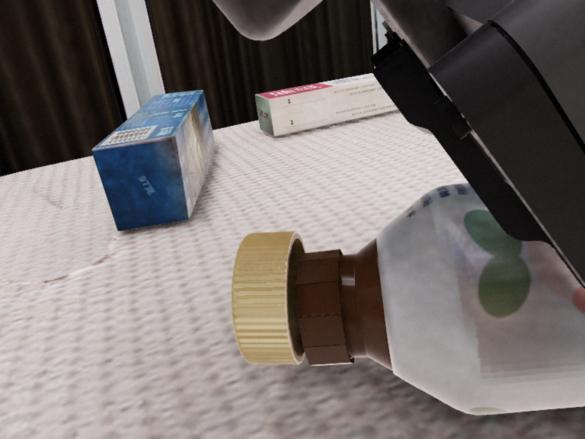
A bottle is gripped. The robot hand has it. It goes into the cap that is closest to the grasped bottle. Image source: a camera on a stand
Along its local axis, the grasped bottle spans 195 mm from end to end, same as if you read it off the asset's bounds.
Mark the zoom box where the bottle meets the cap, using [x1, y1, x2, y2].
[225, 79, 585, 439]
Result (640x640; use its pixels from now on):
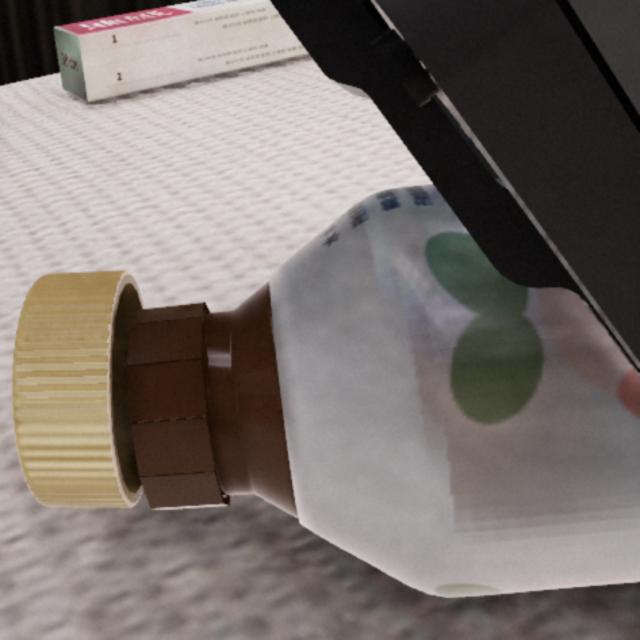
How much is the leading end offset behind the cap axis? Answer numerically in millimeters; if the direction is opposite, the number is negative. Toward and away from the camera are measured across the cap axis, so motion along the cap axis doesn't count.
1
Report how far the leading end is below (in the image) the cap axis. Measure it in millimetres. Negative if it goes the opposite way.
4
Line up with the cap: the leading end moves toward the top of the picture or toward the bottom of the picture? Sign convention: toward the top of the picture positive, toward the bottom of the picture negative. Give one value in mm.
4
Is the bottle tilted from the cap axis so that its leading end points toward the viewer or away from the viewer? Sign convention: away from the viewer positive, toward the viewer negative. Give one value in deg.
1
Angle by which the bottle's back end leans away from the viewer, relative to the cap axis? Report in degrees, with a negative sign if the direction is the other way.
-1
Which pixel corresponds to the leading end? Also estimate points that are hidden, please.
(149, 408)
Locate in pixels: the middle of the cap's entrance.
(133, 386)
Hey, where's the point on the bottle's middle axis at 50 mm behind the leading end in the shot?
(468, 379)
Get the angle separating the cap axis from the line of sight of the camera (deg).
79°
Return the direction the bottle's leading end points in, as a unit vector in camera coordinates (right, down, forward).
[-0.97, 0.13, 0.20]
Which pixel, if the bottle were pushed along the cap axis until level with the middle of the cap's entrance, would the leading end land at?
(135, 409)
